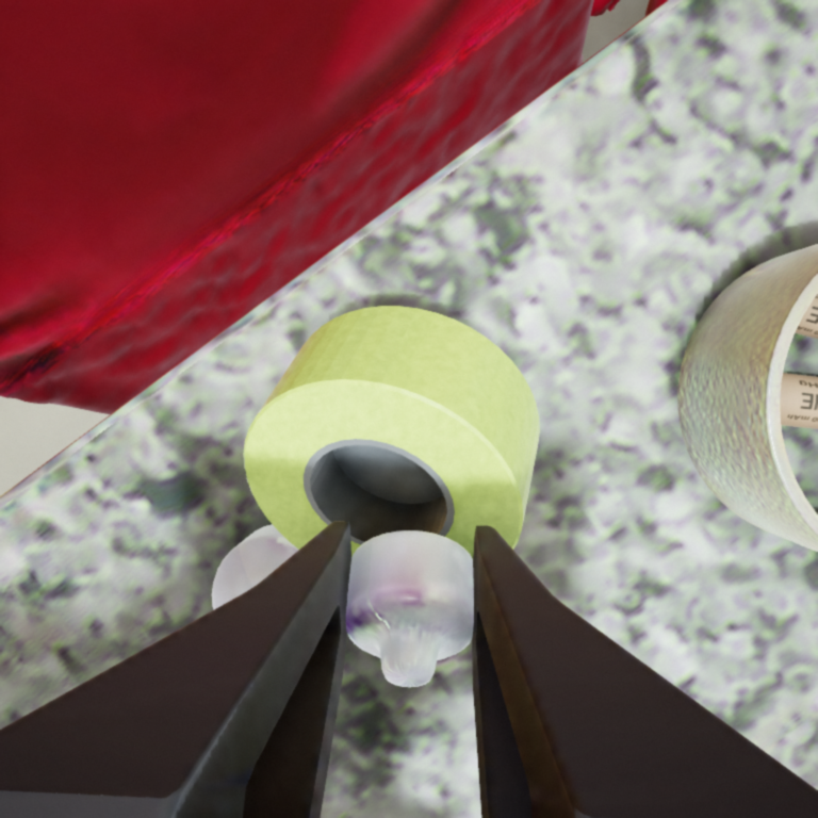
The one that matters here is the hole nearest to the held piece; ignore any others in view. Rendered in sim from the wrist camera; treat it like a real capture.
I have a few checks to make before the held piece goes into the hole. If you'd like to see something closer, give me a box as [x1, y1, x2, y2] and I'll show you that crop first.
[240, 350, 650, 760]
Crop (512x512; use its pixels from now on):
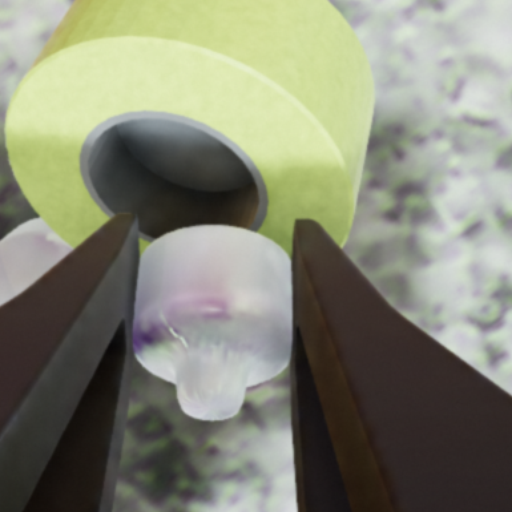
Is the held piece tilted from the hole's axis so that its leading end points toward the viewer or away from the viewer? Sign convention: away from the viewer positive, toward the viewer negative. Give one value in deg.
-1
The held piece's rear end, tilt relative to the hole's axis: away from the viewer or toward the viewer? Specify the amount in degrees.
away, 1°
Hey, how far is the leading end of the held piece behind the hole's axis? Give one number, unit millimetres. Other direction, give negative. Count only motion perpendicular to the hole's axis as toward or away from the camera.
0
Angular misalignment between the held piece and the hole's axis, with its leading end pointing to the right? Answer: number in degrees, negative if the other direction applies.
-13
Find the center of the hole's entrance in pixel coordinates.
[171, 185]
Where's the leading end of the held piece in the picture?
[215, 270]
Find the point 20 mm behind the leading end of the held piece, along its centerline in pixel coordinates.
[210, 402]
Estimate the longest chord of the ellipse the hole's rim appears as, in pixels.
178 px
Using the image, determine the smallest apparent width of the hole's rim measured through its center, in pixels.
117 px
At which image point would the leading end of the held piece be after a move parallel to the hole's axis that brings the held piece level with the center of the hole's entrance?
[234, 211]
